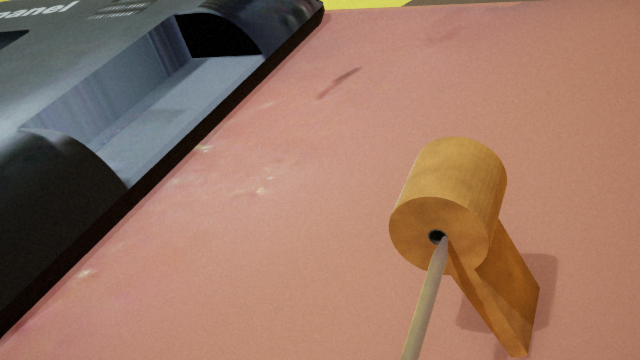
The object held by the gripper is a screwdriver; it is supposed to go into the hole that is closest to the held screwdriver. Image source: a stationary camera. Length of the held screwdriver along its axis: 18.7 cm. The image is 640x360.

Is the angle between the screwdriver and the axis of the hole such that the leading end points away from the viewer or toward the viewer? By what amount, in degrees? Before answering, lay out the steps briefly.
If it were straight, the screwdriver would be seen about 42° from end-on
It's seen about 45° from end-on
Its back end leans 45 - 42 = 3° away from the viewer, so its leading end points toward the viewer
Answer: Toward, 3°
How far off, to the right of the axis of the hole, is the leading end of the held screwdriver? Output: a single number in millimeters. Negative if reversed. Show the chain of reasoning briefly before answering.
Leading end at (445, 237), hole at (437, 237)
Gap along the axis ≈ 0.2 mm
Pushed straight in, it lands at (445, 237)
Its miss has a component of 7.4 px to the right
Scale that way ≈ 3.61 px/mm
Offset = 7.4 / 3.61 = 2.0 mm
Answer: 2.0
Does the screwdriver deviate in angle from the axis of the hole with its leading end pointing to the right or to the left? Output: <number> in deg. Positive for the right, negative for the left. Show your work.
Leading end at (445, 237)
30 mm back along its center line: (421, 318)
If it were straight, that would be at (419, 314)
The difference has a component of 3.5 px to the right
At about 4.04 px/mm, that's 3.5 / 4.04 = 0.9 mm
Its back end leans asin(0.9 / 30) = 2° that way, so its leading end points to the left
Answer: -2
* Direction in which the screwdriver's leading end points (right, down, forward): [0.32, -0.62, 0.71]
